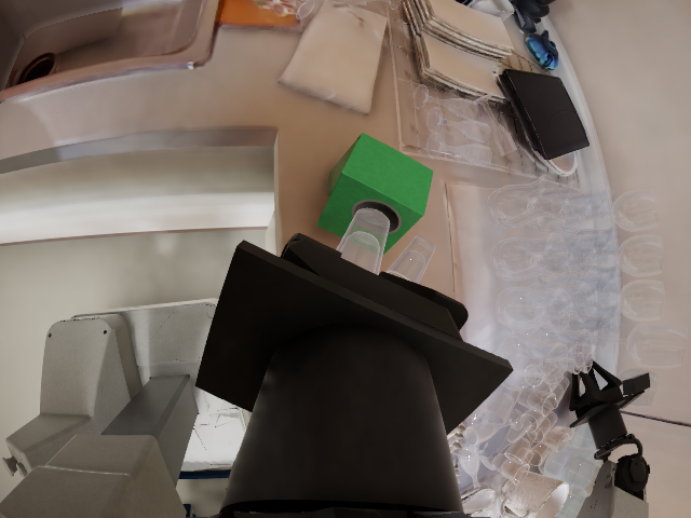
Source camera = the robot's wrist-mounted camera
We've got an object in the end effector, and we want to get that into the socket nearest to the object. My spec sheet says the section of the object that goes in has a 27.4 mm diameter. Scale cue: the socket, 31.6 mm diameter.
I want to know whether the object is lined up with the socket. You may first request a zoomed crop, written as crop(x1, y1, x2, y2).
crop(320, 170, 430, 280)
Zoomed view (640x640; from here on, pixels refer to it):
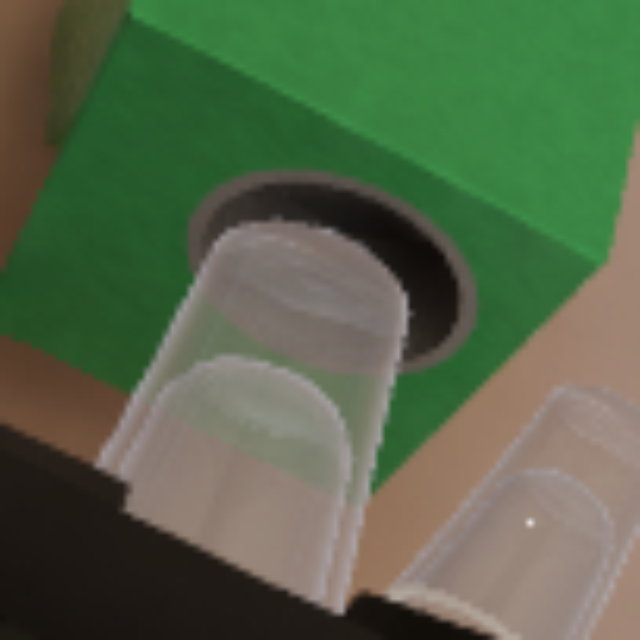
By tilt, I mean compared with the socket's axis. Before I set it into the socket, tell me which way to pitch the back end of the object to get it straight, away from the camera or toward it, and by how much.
Toward the camera by 4°
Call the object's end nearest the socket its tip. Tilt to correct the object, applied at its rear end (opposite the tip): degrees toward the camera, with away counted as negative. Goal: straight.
4°
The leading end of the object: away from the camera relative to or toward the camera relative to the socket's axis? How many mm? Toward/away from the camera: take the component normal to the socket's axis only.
toward, 1 mm
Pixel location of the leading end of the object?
(310, 284)
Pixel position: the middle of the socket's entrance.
(330, 278)
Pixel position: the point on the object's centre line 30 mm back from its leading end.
(229, 500)
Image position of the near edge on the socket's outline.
(360, 194)
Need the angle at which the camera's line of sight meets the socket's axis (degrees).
51°
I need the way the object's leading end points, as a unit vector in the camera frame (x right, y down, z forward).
[0.34, -0.84, 0.43]
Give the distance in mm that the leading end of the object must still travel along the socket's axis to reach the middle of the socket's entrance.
2 mm
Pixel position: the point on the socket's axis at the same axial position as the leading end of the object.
(325, 292)
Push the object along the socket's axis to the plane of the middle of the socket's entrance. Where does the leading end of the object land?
(315, 270)
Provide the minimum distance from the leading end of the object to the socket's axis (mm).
2 mm
